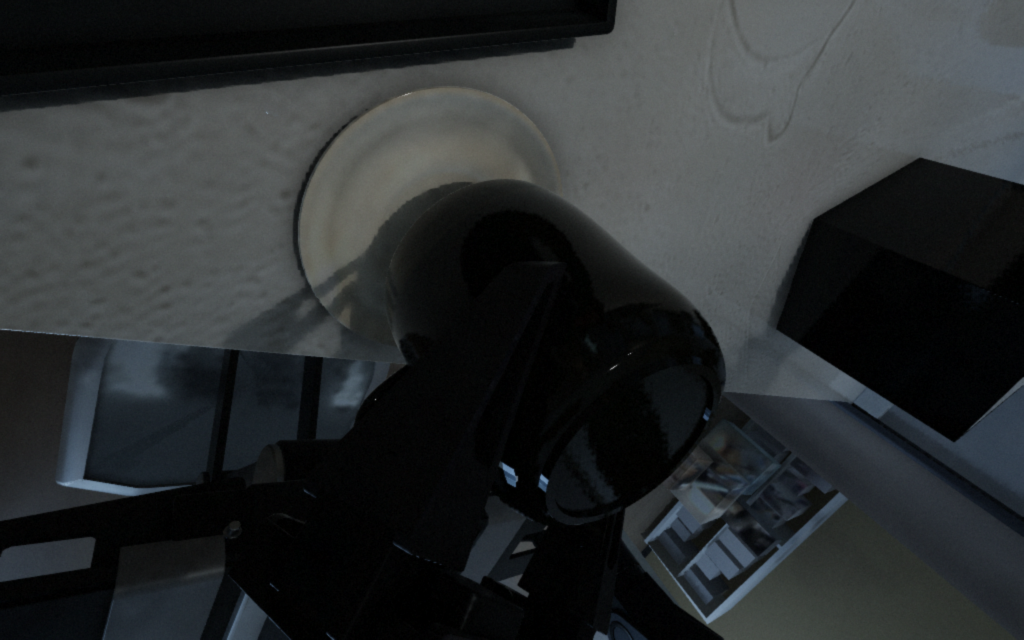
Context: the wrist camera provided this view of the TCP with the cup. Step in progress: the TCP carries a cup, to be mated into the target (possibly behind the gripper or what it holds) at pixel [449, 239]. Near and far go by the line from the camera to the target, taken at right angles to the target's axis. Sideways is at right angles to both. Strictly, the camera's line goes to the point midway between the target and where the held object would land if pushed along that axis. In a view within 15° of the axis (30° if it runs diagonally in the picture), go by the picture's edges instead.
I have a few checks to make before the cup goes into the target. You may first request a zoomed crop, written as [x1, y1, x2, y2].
[190, 10, 820, 640]
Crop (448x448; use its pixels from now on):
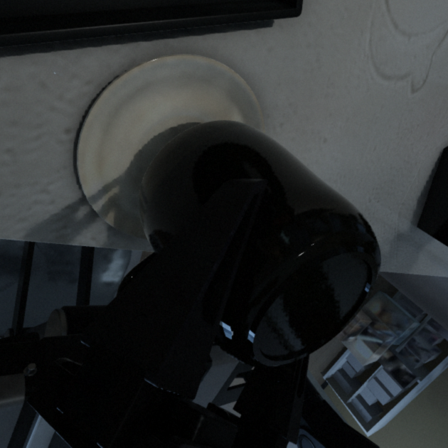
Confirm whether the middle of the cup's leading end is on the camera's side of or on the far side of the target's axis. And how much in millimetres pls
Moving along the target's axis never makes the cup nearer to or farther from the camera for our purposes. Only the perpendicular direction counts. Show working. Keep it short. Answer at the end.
Leading end at [214, 195], target at [184, 163]
Gap along the axis ≈ 22.2 mm
Pushed straight in, it lands at [198, 178]
Its miss has a component of 21.0 px away from the camera
Scale that way ≈ 1.35 px/mm
Offset = 21.0 / 1.35 = 15.6 mm
Answer: Far side, 15.6 mm
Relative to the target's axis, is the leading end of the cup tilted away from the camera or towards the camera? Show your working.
If it were straight, the cup would be seen about 42° from end-on
It's seen about 38° from end-on
Its back end leans 42 - 38 = 4° towards the camera, so its leading end points away from the camera
Answer: Away
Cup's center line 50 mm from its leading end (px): [258, 245]
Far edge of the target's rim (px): [226, 211]
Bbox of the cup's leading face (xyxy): [137, 119, 277, 256]
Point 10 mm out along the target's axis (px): [190, 170]
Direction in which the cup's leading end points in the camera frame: [-0.45, -0.52, 0.73]
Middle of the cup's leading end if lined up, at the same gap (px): [199, 180]
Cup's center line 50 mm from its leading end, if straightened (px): [261, 248]
